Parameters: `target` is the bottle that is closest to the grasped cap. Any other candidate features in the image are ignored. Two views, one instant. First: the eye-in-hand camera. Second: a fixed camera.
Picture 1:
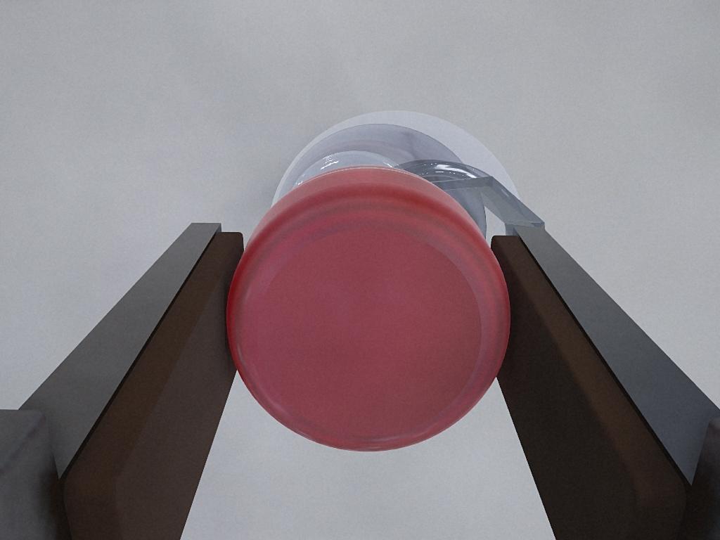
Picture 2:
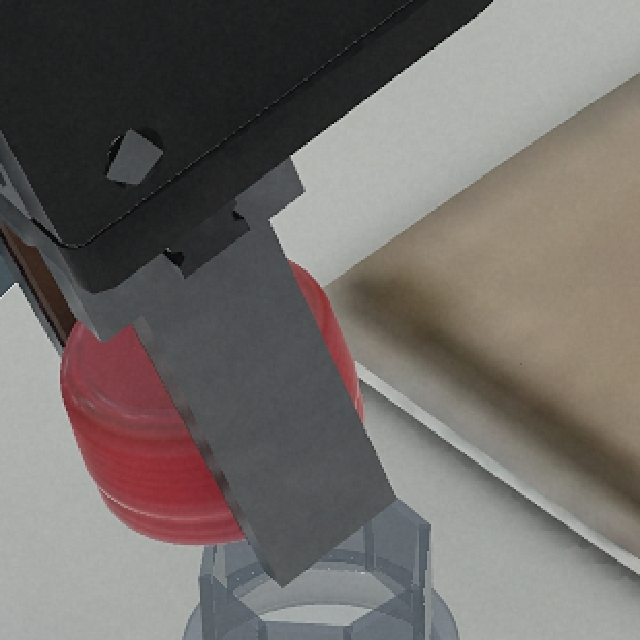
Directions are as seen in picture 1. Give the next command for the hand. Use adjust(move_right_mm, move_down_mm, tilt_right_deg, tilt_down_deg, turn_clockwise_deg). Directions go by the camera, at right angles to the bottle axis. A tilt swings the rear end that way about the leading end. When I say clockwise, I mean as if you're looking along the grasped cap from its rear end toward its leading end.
adjust(14.8, -1.4, 5, -11, 0)
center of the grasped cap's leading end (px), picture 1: (366, 282)
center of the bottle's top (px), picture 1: (463, 266)
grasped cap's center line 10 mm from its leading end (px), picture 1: (367, 310)
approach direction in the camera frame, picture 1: [-0.09, -0.11, 0.99]
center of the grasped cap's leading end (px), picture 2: (230, 443)
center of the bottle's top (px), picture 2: (315, 551)
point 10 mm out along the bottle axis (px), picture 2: (312, 487)
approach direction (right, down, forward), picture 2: [0.06, 0.78, 0.62]
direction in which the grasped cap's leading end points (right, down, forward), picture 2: [0.27, 0.73, 0.62]
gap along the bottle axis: 0.61 cm
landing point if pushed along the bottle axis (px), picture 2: (232, 482)
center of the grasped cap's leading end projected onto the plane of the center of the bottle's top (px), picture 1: (361, 277)
